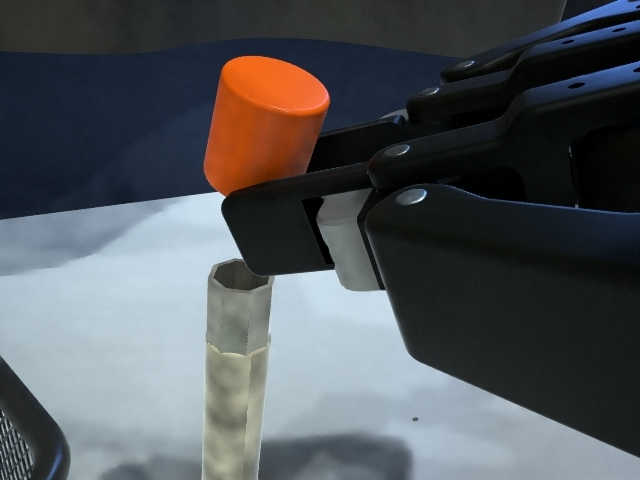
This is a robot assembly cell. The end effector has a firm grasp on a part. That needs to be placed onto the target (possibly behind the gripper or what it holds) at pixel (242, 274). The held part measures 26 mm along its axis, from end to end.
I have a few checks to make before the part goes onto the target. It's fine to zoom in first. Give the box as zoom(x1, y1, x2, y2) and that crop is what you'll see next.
zoom(50, 50, 410, 410)
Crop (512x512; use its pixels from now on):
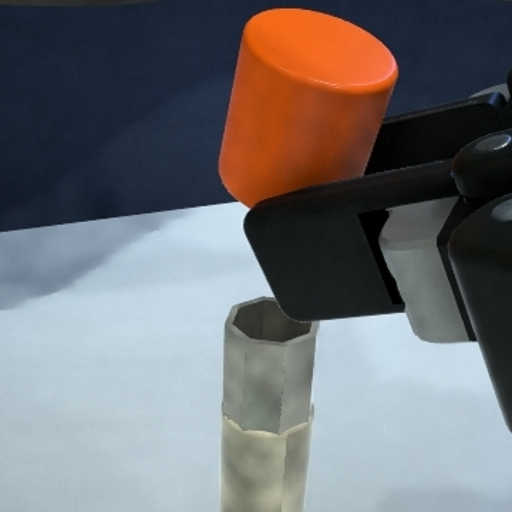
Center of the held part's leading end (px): [287, 181]
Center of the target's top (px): [273, 319]
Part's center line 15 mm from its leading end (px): [307, 108]
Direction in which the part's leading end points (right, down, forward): [-0.29, 0.71, 0.64]
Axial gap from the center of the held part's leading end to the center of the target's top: 30.7 mm
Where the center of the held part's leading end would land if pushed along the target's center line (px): [279, 329]
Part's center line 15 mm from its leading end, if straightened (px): [292, 96]
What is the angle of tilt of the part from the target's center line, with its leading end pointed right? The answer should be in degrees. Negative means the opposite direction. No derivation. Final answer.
-10
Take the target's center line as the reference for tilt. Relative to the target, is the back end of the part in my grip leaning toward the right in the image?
Yes
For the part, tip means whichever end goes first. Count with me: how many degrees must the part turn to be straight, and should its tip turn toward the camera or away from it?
15 degrees, toward the camera.
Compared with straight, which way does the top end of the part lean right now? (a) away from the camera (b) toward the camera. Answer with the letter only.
b
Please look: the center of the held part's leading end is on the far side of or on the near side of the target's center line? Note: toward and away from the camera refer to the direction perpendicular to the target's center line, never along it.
Near side
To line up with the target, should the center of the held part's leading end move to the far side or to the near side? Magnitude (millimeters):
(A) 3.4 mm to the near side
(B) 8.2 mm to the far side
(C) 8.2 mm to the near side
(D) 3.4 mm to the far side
D
